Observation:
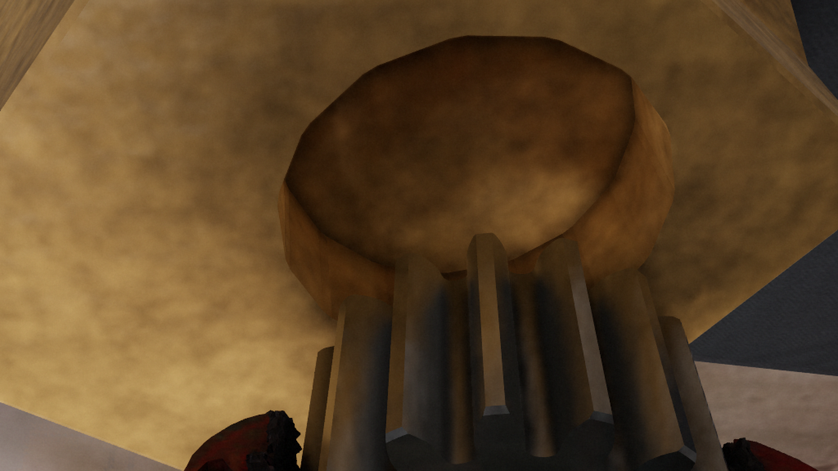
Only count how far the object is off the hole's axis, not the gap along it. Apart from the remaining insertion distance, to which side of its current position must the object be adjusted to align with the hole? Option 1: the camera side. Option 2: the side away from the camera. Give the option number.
1
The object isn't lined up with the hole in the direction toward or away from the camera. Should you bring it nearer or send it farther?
Nearer
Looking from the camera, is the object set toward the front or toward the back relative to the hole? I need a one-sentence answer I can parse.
It is set toward the back.
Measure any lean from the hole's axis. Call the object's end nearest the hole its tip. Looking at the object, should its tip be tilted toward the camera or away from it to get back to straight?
toward
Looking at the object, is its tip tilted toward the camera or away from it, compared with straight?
away
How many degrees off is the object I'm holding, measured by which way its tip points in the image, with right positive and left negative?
6°
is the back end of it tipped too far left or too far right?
left
